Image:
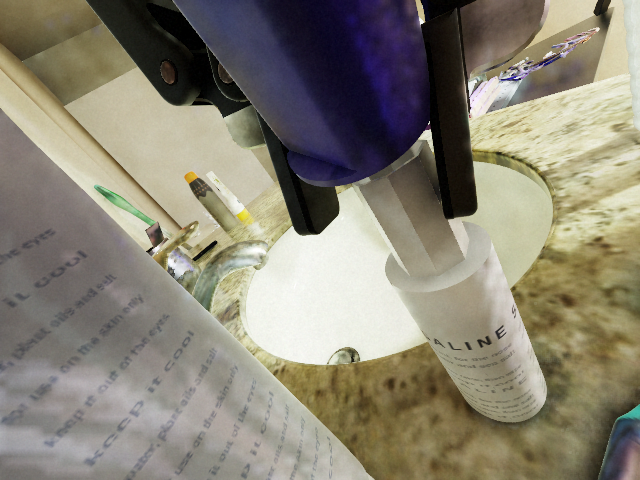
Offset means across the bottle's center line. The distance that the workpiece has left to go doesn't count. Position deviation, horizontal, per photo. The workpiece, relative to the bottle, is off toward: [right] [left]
Left
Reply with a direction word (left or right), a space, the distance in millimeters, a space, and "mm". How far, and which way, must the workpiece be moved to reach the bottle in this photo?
right 3 mm
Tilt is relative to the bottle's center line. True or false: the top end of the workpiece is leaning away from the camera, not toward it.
False
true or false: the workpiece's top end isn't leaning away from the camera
true
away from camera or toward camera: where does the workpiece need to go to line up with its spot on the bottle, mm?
away from camera, 10 mm
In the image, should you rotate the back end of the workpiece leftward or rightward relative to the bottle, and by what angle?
Leftward, 2.2°
